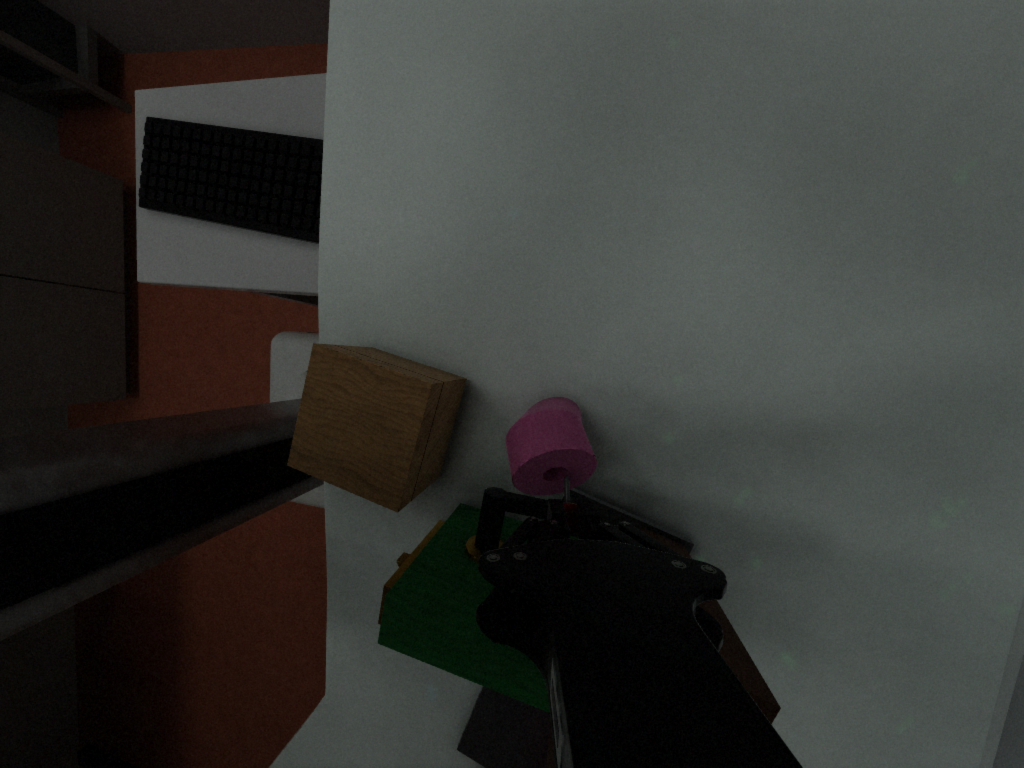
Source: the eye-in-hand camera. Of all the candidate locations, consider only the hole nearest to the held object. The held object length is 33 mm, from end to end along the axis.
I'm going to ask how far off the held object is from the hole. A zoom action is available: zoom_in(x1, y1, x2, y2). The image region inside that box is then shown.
zoom_in(520, 440, 620, 540)
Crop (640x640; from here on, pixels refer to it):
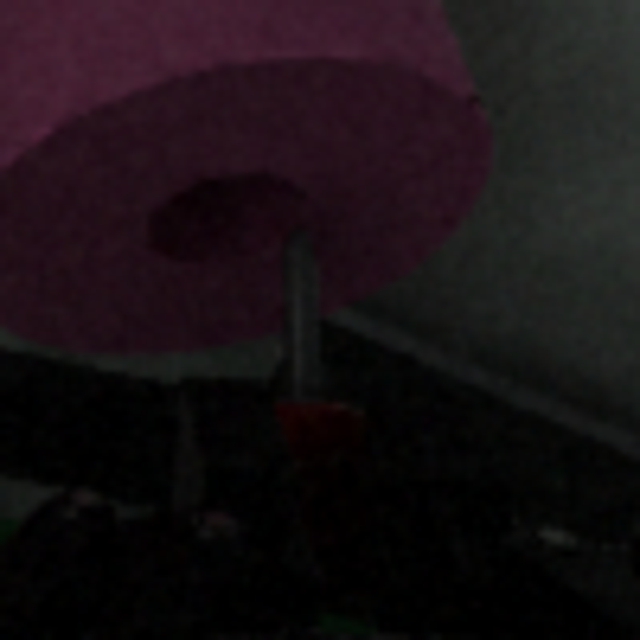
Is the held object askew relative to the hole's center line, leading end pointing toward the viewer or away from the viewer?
toward
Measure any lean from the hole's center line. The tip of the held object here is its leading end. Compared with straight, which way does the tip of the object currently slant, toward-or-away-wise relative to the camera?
Toward the camera
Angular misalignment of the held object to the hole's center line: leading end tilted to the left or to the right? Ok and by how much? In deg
15° right
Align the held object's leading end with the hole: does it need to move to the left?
yes
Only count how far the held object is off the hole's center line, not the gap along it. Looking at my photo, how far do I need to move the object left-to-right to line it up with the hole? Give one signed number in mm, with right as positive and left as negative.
-6.6 mm
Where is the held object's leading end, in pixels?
[297, 226]
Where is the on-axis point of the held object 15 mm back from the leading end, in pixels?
[303, 387]
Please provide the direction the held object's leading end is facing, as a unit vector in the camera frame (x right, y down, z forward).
[0.05, -0.86, 0.50]
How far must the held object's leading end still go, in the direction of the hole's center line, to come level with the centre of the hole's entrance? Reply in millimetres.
2.6 mm
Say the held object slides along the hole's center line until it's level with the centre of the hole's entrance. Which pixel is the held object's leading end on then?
[289, 202]
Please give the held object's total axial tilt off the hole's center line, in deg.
20
